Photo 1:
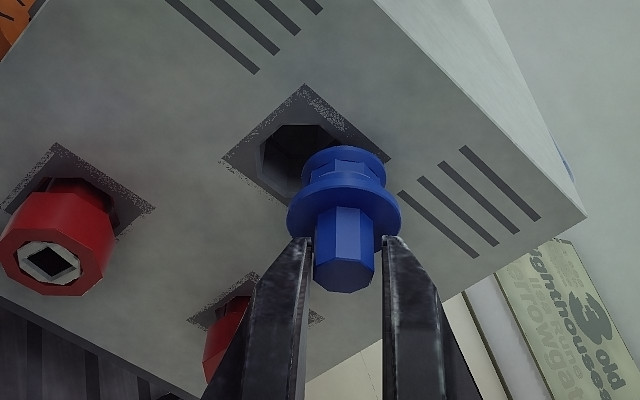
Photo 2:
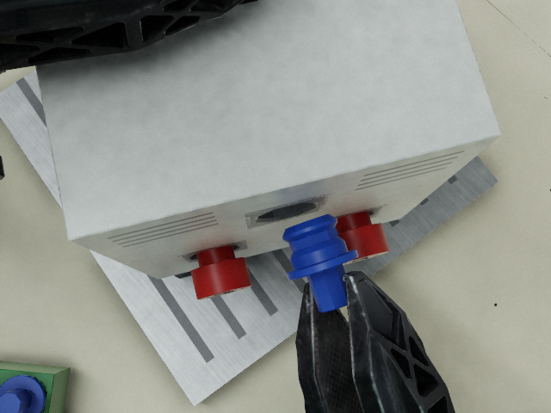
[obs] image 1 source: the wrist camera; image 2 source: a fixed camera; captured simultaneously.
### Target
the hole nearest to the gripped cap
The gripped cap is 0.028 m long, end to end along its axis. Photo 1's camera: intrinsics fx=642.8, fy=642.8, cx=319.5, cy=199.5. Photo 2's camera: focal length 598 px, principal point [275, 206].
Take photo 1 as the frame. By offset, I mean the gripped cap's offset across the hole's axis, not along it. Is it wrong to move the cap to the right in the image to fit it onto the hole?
Yes

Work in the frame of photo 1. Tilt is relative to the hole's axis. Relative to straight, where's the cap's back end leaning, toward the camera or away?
It's leaning away from the camera.

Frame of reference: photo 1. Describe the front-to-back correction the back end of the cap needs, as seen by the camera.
Leaning toward the camera

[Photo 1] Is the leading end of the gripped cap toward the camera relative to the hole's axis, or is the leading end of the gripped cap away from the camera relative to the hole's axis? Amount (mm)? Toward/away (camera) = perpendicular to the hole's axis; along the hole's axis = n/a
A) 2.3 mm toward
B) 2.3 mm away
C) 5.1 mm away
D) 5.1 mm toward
A

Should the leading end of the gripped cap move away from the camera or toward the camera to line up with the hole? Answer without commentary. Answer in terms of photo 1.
away
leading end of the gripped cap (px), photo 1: [343, 170]
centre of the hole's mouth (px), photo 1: [301, 161]
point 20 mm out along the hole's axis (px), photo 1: [298, 220]
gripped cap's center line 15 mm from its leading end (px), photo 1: [343, 223]
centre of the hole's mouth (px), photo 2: [285, 211]
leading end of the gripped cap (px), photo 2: [307, 221]
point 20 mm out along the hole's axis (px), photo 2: [301, 271]
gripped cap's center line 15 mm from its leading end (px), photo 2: [323, 266]
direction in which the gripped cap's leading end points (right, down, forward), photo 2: [-0.33, -0.94, 0.07]
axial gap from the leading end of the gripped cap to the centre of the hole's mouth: 6.1 mm
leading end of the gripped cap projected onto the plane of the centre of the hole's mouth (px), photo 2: [302, 203]
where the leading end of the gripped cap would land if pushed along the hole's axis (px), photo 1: [343, 153]
